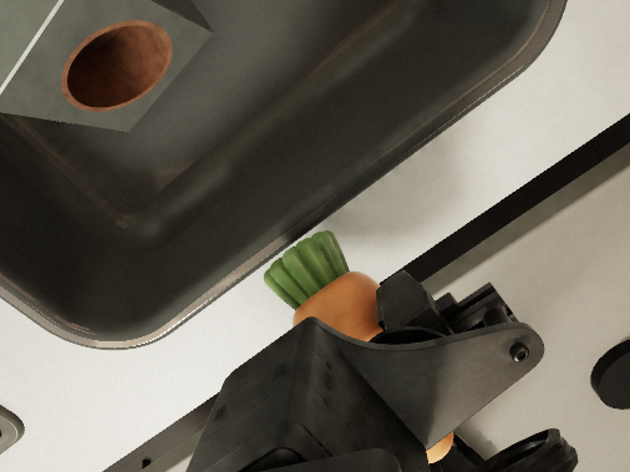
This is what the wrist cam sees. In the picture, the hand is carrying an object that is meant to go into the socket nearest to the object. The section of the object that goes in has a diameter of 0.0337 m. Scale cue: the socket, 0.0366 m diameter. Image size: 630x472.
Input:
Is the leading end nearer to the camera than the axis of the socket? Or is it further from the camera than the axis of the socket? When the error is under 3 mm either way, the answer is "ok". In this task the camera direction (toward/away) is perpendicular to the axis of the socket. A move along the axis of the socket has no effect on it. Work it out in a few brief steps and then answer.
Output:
Leading end at [291, 247], socket at [120, 69]
Gap along the axis ≈ 81.0 mm
Pushed straight in, it lands at [169, 79]
Its miss has a component of 36.3 px further from the camera
Scale that way ≈ 1.72 px/mm
Offset = 36.3 / 1.72 = 21.1 mm
So: further

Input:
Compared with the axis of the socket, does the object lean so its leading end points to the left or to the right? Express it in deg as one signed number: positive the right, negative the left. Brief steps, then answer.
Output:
Leading end at [291, 247]
50 mm back along its center line: [370, 358]
If it were straight, that would be at [371, 357]
The difference has a component of 1.1 px to the left
At about 2.77 px/mm, that's 1.1 / 2.77 = 0.4 mm
Its tail end leans asin(0.4 / 50) = 0° that way
So: 0
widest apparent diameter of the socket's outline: 108 px
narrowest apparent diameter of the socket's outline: 71 px
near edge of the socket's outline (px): [94, 38]
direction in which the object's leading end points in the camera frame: [-0.58, -0.81, 0.10]
